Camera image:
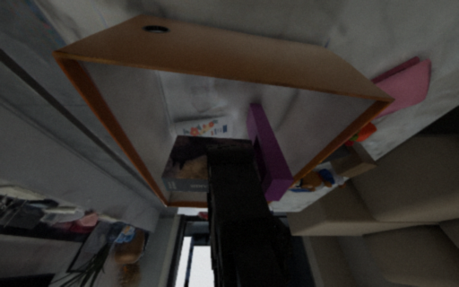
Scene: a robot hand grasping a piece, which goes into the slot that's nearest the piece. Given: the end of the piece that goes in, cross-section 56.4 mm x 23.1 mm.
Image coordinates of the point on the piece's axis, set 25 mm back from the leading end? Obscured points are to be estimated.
(230, 163)
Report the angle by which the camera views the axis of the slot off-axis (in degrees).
73
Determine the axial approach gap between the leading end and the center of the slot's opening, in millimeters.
6.4
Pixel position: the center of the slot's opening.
(258, 157)
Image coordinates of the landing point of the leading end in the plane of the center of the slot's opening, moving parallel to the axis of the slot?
(259, 164)
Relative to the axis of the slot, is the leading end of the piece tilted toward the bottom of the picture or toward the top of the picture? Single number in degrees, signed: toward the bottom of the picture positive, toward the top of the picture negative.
-1
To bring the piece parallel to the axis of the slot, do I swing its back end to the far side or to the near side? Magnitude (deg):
1° to the far side
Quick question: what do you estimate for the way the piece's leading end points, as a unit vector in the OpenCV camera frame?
[0.99, 0.06, 0.10]
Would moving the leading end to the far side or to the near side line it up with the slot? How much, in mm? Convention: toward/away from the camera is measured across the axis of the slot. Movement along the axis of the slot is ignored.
Hard to tell from this view: somewhere between 0.0 mm and 16.0 mm to the far side. I'd look again from closer, or from another side.
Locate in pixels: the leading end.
(253, 164)
